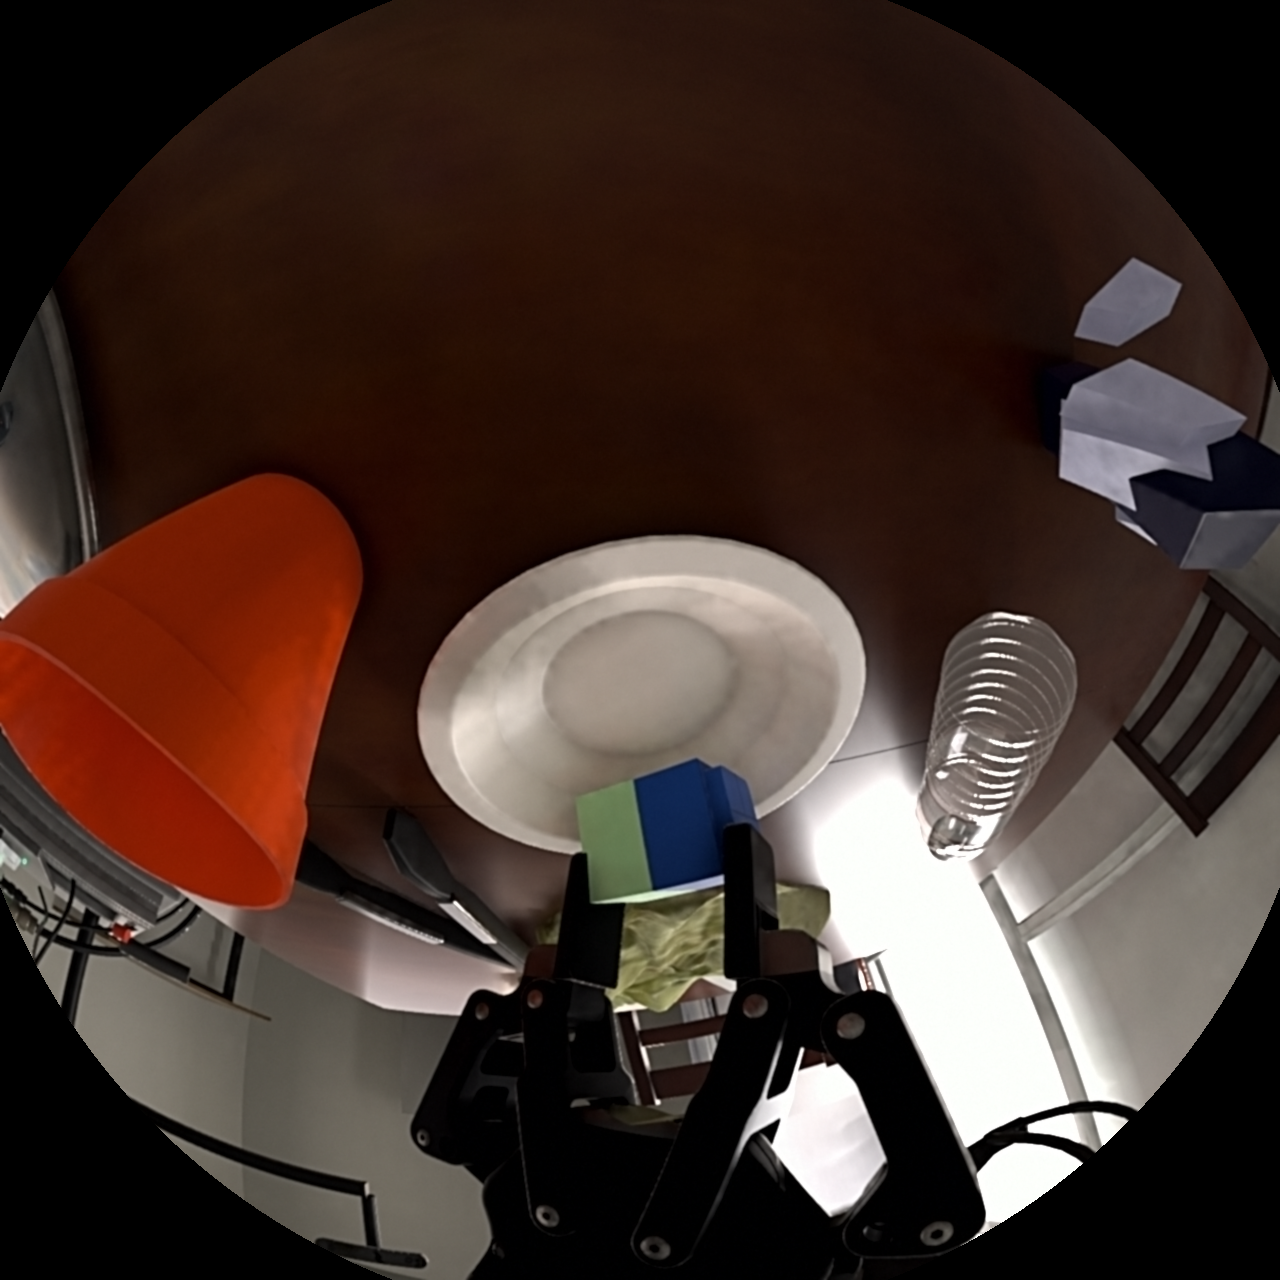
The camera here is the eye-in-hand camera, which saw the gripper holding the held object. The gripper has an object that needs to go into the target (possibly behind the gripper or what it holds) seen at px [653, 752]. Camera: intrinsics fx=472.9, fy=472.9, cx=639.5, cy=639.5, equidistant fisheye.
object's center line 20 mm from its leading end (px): [670, 853]
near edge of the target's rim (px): [617, 573]
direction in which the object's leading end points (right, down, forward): [-0.16, -0.81, 0.57]
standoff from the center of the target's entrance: 8.9 mm
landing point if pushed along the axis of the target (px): [653, 766]
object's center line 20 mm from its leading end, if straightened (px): [670, 847]
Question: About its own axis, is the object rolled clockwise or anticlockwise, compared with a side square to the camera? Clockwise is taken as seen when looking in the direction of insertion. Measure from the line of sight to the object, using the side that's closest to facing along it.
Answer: anticlockwise
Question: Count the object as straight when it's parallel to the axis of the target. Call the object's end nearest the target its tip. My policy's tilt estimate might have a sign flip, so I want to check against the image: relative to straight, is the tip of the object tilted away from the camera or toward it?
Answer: The tip is tilted toward the camera.
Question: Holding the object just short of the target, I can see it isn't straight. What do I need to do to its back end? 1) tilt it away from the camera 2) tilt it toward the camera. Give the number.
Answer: 2
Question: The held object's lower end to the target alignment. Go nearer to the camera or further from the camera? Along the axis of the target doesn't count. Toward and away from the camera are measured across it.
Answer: nearer
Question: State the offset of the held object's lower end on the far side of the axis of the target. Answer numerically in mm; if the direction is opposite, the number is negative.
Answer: 7.0
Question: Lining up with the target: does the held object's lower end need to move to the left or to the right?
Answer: right
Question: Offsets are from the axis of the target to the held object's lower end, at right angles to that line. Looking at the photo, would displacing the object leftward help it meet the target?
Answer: No
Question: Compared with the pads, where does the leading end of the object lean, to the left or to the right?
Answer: left
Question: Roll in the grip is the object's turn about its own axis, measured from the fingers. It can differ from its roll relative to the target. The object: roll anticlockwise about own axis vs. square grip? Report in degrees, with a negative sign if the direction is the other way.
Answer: -2
